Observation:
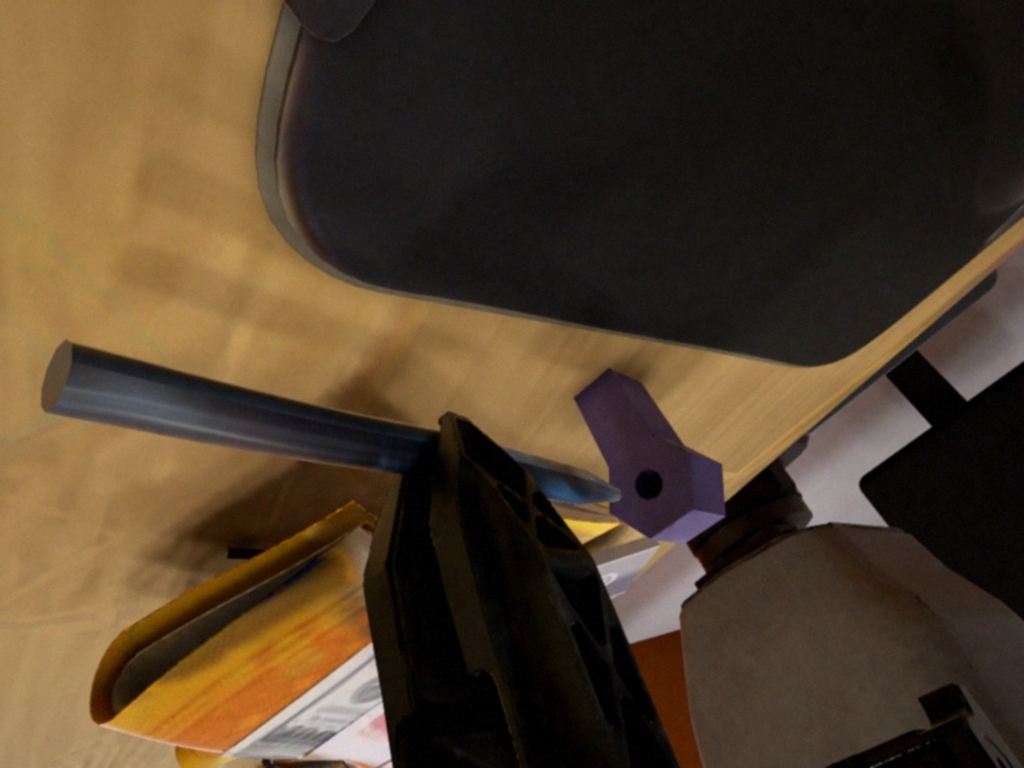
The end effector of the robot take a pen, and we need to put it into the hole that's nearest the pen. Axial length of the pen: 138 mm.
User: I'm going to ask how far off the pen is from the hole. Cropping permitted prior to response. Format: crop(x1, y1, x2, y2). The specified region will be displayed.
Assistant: crop(540, 420, 700, 580)
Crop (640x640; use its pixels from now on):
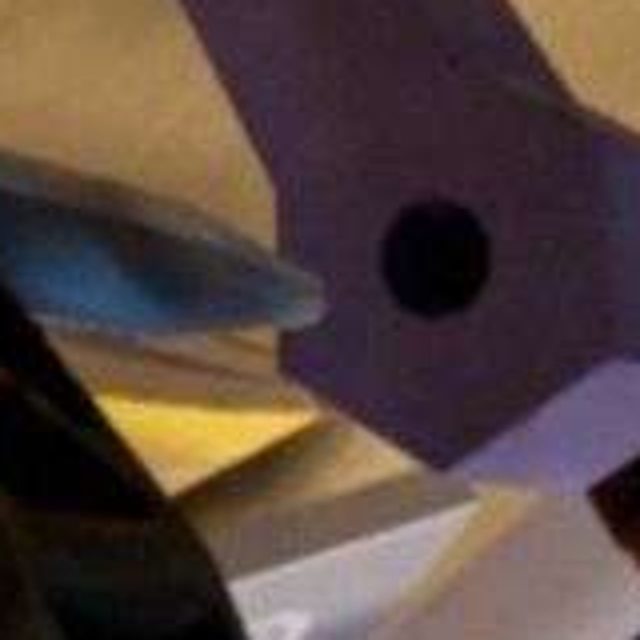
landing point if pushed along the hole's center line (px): [422, 321]
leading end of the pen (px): [302, 297]
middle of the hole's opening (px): [434, 257]
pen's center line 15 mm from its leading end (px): [181, 273]
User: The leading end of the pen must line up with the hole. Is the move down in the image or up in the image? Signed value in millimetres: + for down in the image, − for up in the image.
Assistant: -4.8
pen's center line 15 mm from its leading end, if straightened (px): [184, 274]
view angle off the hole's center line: 29 degrees
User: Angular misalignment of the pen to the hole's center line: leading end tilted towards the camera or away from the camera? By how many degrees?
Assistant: 1 degree towards
